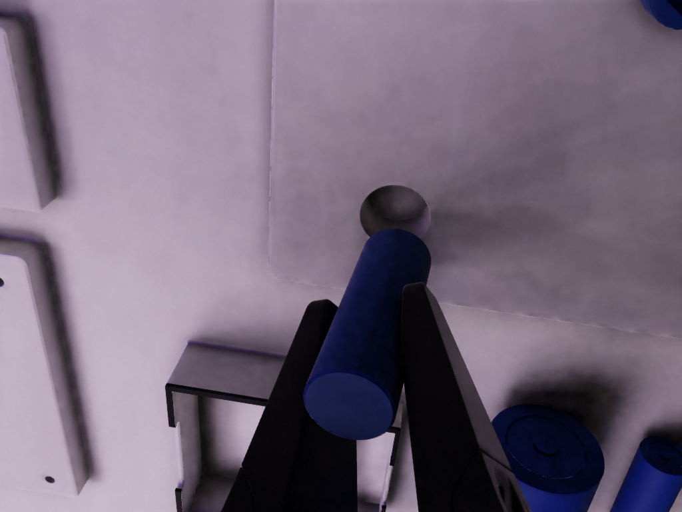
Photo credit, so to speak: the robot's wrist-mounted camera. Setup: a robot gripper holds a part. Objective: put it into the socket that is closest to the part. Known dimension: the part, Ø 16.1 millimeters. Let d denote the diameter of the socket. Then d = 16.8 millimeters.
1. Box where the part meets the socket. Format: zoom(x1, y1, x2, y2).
zoom(200, 70, 610, 480)
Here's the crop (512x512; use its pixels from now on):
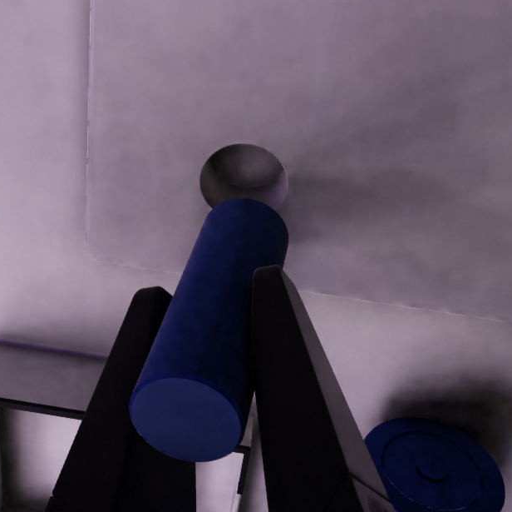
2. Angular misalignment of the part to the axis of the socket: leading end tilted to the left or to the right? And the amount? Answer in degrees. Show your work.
Leading end at [245, 235]
30 mm back along its center line: [213, 334]
If it were straight, that would be at [232, 338]
The difference has a component of 19.5 px to the left
At about 6.49 px/mm, that's 19.5 / 6.49 = 3.0 mm
Its back end leans asin(3.0 / 30) = 6° that way, so its leading end points to the right
Answer: Right, 6 deg
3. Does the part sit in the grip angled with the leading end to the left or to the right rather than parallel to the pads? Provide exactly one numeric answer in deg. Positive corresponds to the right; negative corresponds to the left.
0
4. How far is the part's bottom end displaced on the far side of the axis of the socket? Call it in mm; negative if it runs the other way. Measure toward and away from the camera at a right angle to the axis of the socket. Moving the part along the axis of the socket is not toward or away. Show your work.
Leading end at [245, 235], socket at [243, 183]
Gap along the axis ≈ 10.6 mm
Pushed straight in, it lands at [249, 206]
Its miss has a component of 21.7 px further from the camera
Scale that way ≈ 4.47 px/mm
Offset = 21.7 / 4.47 = 4.9 mm
Answer: 4.9
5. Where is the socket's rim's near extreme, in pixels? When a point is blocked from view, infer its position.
[248, 144]
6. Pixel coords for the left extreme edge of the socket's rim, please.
[200, 178]
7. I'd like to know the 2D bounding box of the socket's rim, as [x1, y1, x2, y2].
[200, 144, 286, 220]
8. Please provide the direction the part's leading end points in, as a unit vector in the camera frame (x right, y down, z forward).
[0.24, -0.51, 0.83]
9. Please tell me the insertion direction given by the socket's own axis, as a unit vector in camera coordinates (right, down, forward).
[0.14, -0.53, 0.84]
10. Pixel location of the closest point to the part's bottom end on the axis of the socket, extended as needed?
[239, 211]
